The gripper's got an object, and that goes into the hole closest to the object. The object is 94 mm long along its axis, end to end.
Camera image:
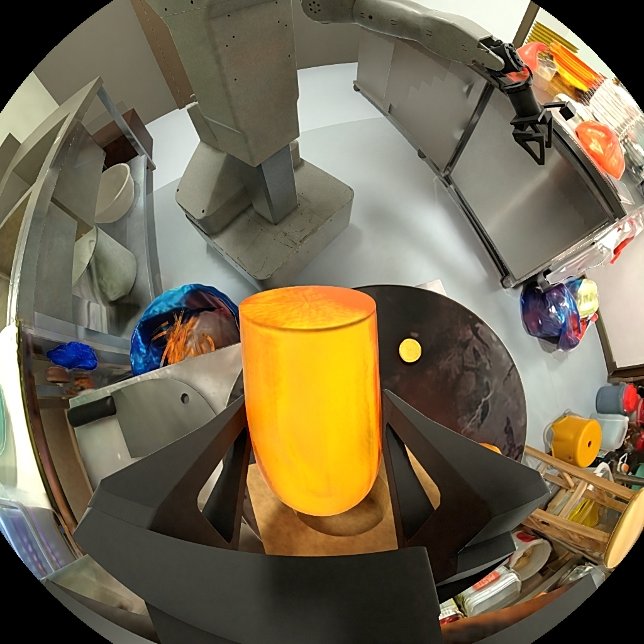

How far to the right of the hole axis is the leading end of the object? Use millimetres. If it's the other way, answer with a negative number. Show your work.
Leading end at [319, 479], hole at [339, 496]
Gap along the axis ≈ 34.1 mm
Pushed straight in, it lands at [322, 508]
Its miss has a component of 17.5 px to the left
Scale that way ≈ 1.63 px/mm
Offset = 17.5 / 1.63 = 10.7 mm
So: -10.7

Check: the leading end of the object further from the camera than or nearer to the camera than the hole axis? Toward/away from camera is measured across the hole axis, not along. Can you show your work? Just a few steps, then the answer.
Leading end at [319, 479], hole at [339, 496]
Gap along the axis ≈ 34.1 mm
Pushed straight in, it lands at [322, 508]
Its miss has a component of 11.4 px nearer to the camera
Scale that way ≈ 1.31 px/mm
Offset = 11.4 / 1.31 = 8.7 mm
So: Nearer

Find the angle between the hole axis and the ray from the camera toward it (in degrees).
31

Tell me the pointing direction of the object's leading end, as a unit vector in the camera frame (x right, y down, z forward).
[0.04, 0.93, 0.37]
